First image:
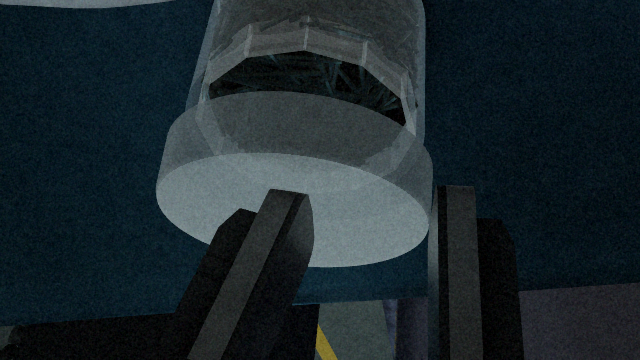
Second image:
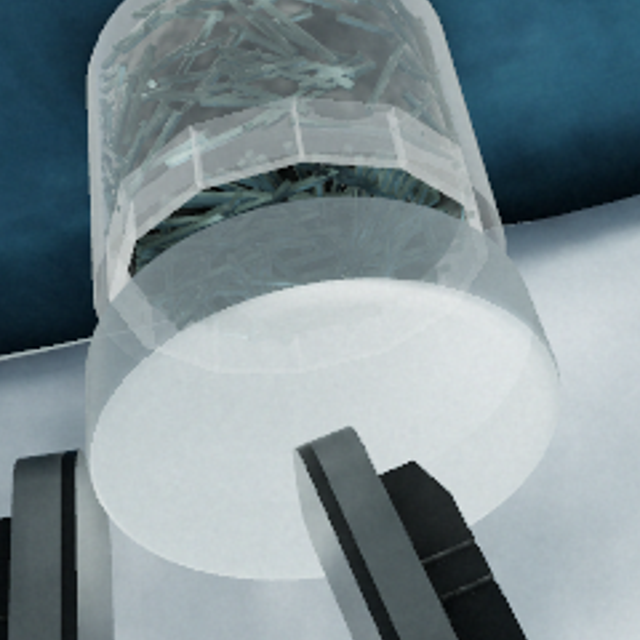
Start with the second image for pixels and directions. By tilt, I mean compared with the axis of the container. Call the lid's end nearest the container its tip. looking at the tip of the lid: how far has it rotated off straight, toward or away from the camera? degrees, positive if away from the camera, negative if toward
+10°
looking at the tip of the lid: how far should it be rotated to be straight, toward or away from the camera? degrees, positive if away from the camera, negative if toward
-10°
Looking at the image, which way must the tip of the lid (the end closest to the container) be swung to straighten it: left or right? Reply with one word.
right
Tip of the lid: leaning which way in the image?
Left
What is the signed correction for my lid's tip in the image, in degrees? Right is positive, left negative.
2°
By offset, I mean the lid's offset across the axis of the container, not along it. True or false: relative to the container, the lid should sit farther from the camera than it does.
False
